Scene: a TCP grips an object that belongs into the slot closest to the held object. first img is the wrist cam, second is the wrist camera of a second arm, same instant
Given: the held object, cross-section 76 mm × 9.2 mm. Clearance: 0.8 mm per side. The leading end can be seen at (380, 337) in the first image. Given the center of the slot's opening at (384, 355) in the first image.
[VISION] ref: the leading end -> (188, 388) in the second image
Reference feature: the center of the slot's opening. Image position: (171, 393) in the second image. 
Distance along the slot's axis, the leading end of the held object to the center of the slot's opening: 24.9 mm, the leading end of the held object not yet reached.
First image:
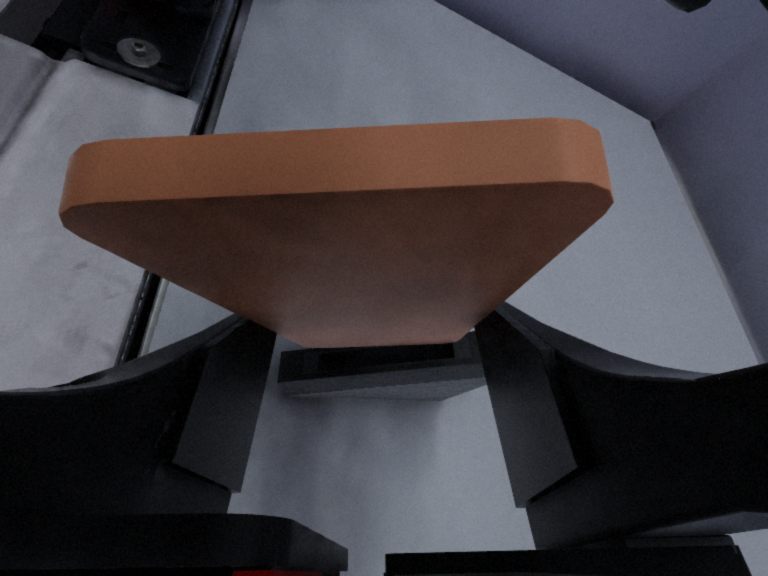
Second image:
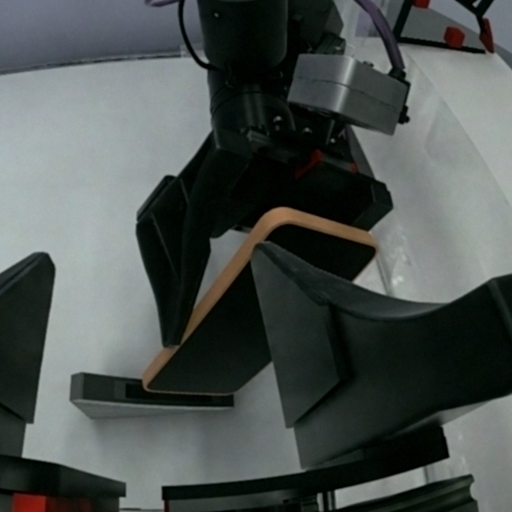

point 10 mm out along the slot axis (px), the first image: (381, 347)
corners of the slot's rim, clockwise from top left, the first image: (318, 353), (452, 339), (454, 357), (317, 371)
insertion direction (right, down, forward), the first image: [0.17, 0.56, 0.81]
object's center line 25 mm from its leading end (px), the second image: (205, 371)
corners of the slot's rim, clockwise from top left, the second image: (125, 383), (212, 389), (212, 402), (125, 397)
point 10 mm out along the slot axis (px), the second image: (179, 392)
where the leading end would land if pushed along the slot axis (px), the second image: (169, 392)
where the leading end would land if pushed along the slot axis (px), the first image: (388, 357)
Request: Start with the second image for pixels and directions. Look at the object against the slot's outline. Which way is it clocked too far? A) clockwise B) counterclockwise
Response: A
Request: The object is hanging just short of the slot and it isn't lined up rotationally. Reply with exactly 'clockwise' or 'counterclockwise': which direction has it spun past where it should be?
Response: clockwise
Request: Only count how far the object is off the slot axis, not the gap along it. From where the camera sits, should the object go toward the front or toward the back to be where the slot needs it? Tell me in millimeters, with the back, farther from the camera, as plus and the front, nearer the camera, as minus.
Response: +2 mm
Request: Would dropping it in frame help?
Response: Yes
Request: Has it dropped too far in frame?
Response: No
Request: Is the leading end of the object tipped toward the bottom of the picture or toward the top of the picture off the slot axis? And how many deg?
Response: down, 21°
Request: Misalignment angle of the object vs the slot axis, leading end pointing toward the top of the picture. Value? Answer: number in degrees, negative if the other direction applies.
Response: -21
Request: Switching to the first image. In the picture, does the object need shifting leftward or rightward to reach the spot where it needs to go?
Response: It needs shifting leftward.
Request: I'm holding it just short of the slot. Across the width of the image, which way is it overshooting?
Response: To the right.
